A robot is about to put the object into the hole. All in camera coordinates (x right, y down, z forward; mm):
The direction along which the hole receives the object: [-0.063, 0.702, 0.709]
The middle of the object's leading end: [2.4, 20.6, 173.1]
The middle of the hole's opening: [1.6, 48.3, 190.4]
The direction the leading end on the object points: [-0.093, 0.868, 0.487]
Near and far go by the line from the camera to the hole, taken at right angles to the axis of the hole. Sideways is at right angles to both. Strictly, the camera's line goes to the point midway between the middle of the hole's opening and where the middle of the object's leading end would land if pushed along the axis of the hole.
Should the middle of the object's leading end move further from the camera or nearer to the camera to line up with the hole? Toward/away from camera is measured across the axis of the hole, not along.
nearer
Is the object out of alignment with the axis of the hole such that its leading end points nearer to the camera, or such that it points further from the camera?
nearer
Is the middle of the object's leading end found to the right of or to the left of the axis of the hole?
left
